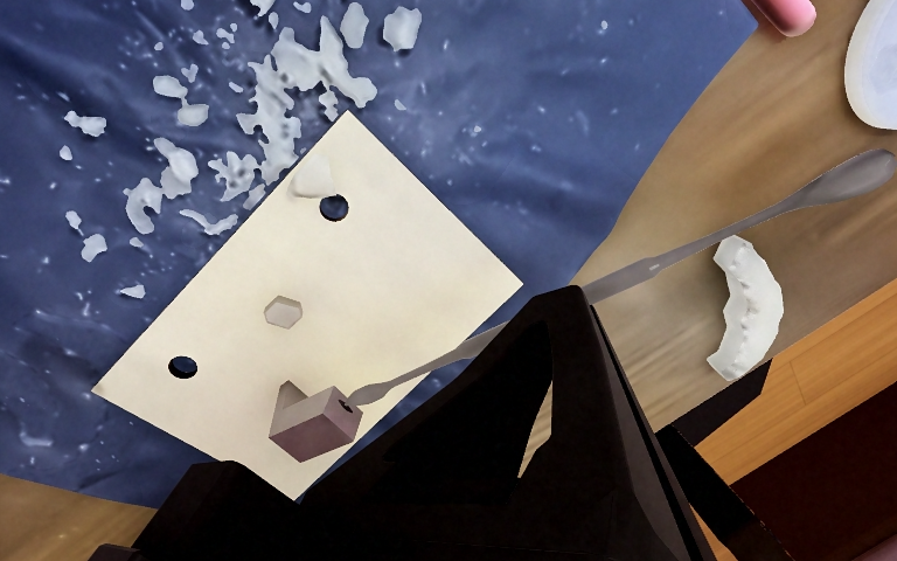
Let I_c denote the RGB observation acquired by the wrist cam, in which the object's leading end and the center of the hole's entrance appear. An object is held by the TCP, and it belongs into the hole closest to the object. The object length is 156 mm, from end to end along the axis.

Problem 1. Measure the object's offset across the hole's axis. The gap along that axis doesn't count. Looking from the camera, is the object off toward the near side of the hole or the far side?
Near side

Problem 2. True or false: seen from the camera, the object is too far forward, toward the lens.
True

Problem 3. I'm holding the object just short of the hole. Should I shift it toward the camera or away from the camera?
I should shift it away from the camera.
